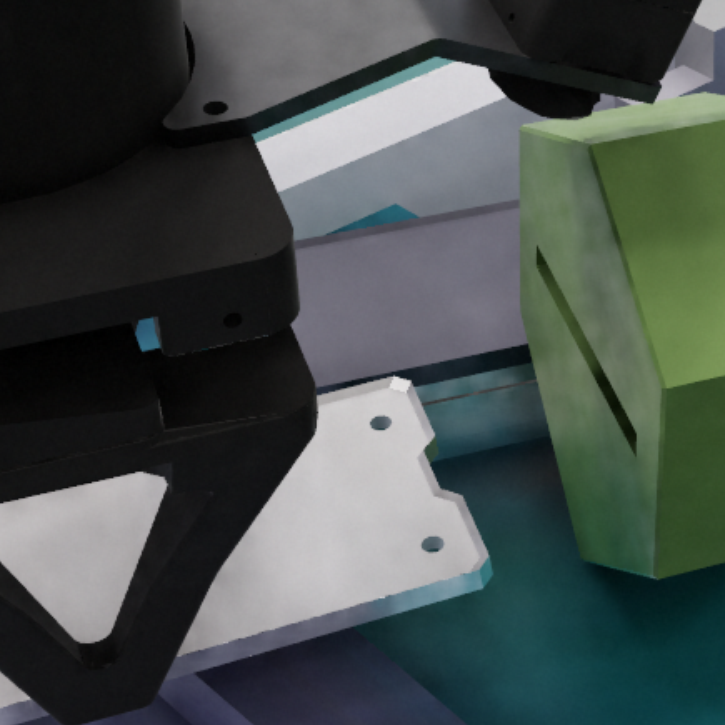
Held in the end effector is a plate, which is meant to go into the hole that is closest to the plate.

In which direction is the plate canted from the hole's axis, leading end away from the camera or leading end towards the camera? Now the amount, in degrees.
2° towards
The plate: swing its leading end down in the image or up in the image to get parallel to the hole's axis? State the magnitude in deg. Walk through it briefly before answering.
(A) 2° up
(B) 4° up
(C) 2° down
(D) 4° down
Leading end at (451, 473)
50 mm back along its center line: (162, 552)
If it were straight, that would be at (160, 540)
The difference has a component of 12.2 px down in the image
At about 5.98 px/mm, that's 12.2 / 5.98 = 2.0 mm
Its back end leans asin(2.0 / 50) = 2° that way, so its leading end points up in the image
Answer: C
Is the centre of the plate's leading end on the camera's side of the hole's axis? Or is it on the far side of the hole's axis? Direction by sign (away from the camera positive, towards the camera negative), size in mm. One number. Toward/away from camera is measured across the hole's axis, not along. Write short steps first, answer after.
Leading end at (451, 473), hole at (584, 346)
Gap along the axis ≈ 23.6 mm
Pushed straight in, it lands at (579, 443)
Its miss has a component of 25.3 px away from the camera
Scale that way ≈ 1.42 px/mm
Offset = 25.3 / 1.42 = 17.8 mm
Answer: 17.8
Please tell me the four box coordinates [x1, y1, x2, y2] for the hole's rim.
[536, 242, 637, 458]
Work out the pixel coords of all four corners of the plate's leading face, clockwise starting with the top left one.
(409, 374), (493, 560), (494, 578), (411, 392)
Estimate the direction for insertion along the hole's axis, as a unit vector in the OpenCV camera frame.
[0.91, -0.19, 0.35]
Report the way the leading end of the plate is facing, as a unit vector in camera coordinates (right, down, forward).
[0.91, -0.24, 0.33]
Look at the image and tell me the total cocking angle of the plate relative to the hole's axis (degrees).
3
